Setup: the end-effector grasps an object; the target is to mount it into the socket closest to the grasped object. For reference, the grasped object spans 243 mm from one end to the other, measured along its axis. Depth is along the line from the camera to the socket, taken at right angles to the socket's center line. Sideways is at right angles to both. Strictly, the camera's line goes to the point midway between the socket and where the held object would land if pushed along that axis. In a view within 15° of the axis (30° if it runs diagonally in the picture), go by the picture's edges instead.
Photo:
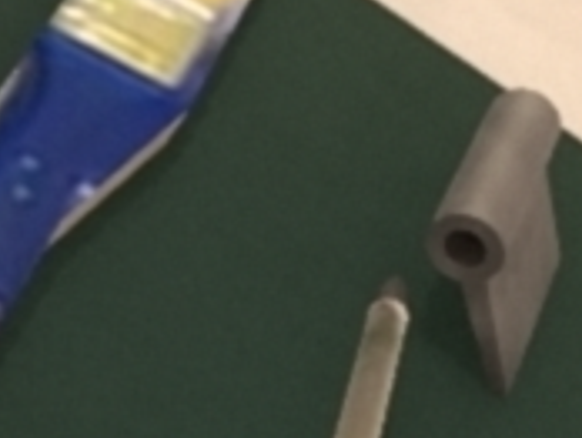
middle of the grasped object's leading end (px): (396, 281)
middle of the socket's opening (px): (465, 248)
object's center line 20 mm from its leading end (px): (380, 351)
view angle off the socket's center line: 38 deg
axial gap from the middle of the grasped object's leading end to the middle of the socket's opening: 17.6 mm
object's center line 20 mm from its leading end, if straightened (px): (357, 357)
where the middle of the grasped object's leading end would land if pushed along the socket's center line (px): (427, 221)
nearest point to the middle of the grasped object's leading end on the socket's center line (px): (436, 309)
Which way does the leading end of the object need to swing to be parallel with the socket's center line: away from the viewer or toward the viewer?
toward
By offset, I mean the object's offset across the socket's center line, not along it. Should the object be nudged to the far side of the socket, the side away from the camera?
Yes
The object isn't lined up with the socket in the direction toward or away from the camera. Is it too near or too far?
Too near
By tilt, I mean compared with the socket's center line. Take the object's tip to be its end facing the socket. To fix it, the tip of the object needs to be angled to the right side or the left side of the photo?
It needs to be angled to the right side.
